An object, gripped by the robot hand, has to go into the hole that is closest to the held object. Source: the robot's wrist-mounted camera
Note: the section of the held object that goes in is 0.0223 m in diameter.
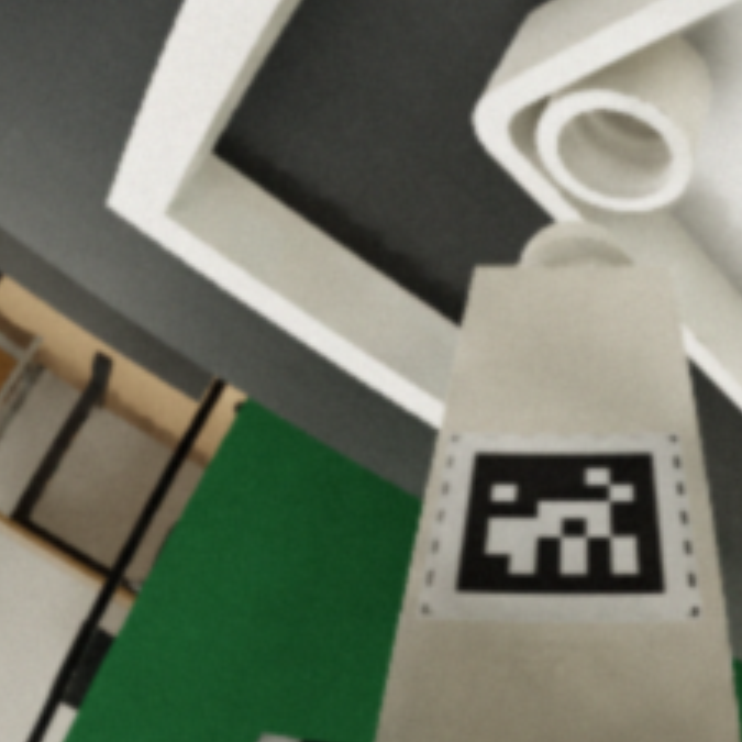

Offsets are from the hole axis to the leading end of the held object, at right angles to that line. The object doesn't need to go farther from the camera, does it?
No, it doesn't.
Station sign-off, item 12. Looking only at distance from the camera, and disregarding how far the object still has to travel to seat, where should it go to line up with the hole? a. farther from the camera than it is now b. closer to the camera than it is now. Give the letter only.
b
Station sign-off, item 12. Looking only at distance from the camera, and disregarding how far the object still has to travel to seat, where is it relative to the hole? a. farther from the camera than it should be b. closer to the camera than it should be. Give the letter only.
a
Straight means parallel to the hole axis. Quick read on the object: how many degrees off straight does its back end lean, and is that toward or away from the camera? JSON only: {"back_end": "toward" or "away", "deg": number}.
{"back_end": "toward", "deg": 24}
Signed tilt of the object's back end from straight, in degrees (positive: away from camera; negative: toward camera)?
-24°
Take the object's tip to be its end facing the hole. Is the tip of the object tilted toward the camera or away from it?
away
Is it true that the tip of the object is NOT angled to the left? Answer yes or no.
no
